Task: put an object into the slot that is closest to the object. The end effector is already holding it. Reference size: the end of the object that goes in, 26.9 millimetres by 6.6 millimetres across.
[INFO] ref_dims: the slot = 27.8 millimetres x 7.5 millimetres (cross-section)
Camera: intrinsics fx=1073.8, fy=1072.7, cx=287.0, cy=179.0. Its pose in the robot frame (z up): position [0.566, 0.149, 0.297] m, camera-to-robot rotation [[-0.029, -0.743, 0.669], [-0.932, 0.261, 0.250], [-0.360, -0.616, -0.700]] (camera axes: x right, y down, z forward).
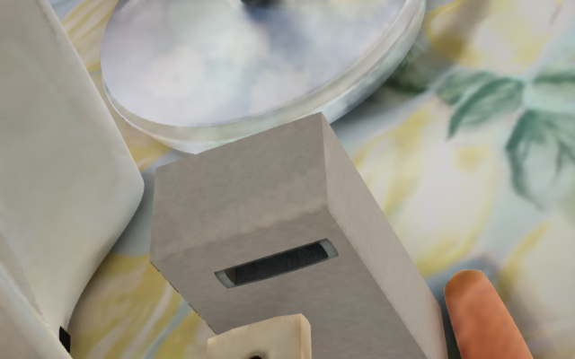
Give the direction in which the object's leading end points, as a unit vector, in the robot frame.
[1.00, -0.02, -0.04]
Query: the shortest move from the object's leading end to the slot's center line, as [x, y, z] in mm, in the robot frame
[0.0, -4.4, -2.4]
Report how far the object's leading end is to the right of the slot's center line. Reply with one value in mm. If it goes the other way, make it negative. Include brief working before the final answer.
Leading end at [258, 327], slot at [276, 264]
Gap along the axis ≈ 20.1 mm
Pushed straight in, it lands at [257, 263]
Its miss has a component of 19.0 px left
Scale that way ≈ 3.81 px/mm
Offset = 19.0 / 3.81 = 5.0 mm
Answer: -5.0
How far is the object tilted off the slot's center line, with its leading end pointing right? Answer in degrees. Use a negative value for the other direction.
2
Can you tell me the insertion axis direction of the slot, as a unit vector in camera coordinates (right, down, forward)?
[-0.03, -0.74, 0.67]
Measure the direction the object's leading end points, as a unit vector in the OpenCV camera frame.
[0.00, -0.72, 0.69]
